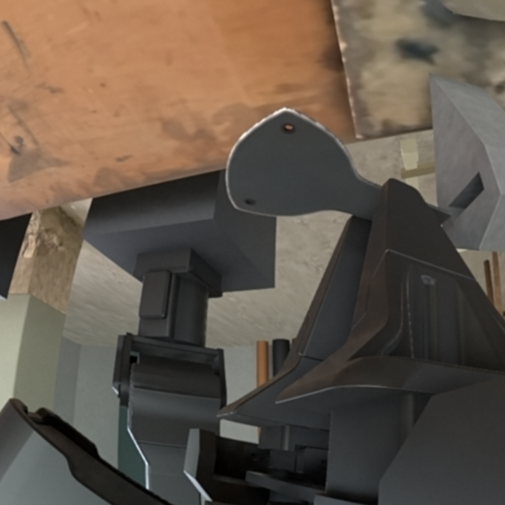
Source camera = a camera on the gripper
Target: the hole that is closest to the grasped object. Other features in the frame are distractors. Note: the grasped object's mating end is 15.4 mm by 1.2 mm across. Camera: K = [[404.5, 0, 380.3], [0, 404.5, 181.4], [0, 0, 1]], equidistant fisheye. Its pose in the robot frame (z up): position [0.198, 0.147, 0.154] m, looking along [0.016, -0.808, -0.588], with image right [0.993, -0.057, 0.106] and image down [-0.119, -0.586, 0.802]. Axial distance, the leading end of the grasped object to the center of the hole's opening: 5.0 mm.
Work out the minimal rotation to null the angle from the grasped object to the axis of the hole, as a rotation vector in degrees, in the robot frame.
[2, 5, 8]
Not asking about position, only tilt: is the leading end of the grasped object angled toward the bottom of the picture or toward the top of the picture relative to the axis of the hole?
Down
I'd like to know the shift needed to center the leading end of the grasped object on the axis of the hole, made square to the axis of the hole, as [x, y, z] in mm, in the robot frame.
[4.5, 9.7, -4.5]
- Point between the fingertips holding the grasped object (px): (382, 206)
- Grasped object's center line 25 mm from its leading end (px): (377, 204)
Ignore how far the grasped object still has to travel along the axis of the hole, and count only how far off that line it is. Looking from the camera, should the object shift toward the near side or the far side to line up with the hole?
Near side
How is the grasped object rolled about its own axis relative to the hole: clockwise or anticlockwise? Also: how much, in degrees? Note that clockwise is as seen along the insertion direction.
0°
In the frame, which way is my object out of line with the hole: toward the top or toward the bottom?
bottom
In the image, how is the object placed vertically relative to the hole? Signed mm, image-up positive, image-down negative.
-9.9 mm
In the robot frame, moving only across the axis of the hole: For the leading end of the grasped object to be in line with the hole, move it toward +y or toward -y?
+y
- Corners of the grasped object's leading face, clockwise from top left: (428, 232), (452, 212), (452, 215), (428, 235)
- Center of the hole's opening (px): (465, 198)
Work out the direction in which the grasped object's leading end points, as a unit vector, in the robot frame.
[0.83, -0.55, 0.10]
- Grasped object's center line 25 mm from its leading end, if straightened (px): (372, 216)
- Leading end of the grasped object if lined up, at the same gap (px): (452, 196)
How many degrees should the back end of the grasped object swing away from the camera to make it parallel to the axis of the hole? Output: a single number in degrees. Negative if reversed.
4
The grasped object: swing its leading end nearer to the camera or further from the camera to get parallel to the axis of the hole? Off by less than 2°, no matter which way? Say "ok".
Nearer
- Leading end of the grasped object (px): (440, 224)
